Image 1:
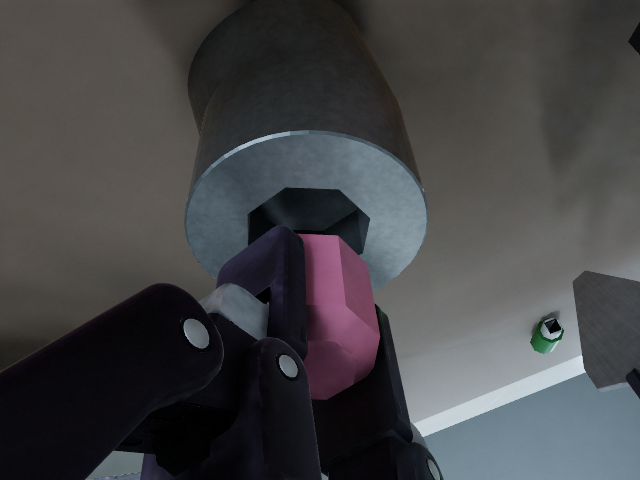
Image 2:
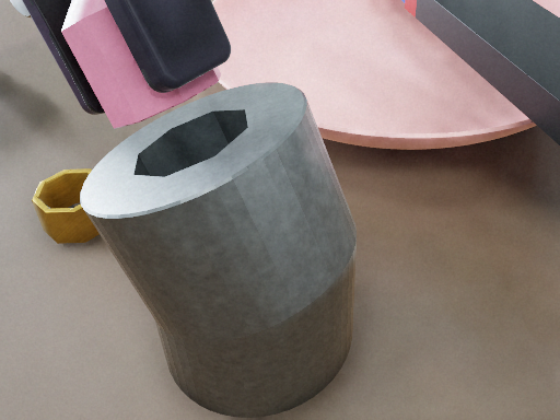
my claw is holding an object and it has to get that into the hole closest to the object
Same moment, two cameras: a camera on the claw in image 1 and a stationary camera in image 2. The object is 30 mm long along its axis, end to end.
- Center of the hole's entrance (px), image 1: x=307, y=234
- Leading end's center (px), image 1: x=309, y=279
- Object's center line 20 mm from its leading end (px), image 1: x=311, y=336
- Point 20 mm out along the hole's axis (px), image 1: x=310, y=293
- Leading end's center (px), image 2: x=169, y=101
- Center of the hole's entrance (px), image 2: x=190, y=141
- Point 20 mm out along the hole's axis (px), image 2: x=155, y=72
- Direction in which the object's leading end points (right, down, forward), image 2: [0.40, 0.86, 0.32]
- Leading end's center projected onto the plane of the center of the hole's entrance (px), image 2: x=191, y=145
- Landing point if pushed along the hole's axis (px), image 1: x=308, y=242
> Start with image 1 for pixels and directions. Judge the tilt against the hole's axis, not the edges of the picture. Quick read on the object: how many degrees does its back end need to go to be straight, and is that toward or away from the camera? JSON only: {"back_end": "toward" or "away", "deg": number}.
{"back_end": "away", "deg": 10}
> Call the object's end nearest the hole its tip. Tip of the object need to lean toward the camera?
Yes
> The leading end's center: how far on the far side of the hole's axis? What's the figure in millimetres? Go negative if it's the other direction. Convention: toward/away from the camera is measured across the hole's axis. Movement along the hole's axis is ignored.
3.2
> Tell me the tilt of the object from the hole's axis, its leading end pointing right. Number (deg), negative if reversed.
0
